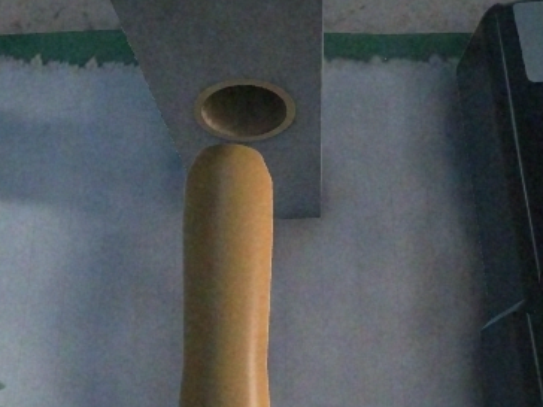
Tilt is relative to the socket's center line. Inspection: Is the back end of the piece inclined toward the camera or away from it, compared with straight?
The back end is inclined 5° away from the camera.

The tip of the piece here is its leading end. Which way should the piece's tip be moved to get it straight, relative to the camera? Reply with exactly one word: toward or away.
away

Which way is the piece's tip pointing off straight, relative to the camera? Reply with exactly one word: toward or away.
toward

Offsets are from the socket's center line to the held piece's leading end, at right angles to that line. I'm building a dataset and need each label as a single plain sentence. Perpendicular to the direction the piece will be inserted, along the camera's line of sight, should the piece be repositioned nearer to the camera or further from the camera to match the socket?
It should be repositioned further from the camera.

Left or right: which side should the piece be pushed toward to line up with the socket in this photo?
right

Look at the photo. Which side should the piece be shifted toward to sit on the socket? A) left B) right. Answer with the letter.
B

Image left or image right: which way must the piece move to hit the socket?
Image right
